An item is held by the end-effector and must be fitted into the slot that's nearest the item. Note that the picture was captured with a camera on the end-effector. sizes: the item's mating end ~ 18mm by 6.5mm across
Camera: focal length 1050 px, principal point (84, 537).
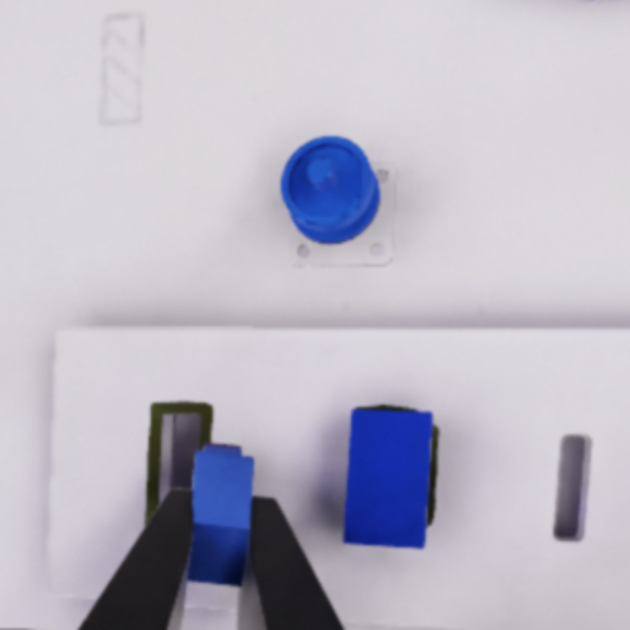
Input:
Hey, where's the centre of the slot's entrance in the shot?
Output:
(179, 467)
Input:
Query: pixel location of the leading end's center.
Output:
(217, 492)
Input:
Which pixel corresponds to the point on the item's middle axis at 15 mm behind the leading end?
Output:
(217, 525)
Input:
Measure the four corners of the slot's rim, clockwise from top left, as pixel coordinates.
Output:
(161, 412), (202, 413), (197, 522), (156, 520)
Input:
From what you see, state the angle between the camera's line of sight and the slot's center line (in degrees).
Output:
14
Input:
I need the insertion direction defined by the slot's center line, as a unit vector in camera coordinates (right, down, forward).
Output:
[0.32, -0.07, 0.94]
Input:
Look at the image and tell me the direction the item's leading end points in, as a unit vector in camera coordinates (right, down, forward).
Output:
[0.11, -0.39, 0.91]
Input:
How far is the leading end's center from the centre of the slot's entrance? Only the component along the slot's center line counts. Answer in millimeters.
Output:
Unclear from nearly end-on: about 0 to 20 mm. A look from the side would help.
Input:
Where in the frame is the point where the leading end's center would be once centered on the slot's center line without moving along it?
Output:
(173, 467)
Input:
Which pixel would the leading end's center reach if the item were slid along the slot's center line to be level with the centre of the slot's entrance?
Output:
(221, 491)
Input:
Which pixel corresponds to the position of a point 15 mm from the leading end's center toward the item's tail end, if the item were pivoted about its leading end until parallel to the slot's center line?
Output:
(198, 495)
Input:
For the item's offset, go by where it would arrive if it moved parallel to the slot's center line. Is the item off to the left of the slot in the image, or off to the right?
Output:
It's off to the right.
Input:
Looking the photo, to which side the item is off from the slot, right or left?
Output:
Right
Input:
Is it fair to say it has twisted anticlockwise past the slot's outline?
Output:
No
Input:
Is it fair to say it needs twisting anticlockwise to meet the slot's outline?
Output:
Yes
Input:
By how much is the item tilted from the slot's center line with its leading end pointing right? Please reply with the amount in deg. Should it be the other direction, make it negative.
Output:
-11
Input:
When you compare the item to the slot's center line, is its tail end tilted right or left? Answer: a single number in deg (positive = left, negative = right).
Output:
-11
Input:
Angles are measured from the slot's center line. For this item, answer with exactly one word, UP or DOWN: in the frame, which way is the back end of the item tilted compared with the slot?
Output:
DOWN
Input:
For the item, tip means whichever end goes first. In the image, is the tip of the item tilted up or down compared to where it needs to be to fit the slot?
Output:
up
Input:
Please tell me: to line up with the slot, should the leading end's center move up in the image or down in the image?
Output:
up
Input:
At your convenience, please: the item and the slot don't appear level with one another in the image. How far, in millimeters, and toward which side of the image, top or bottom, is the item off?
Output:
Toward the bottom, 4 mm
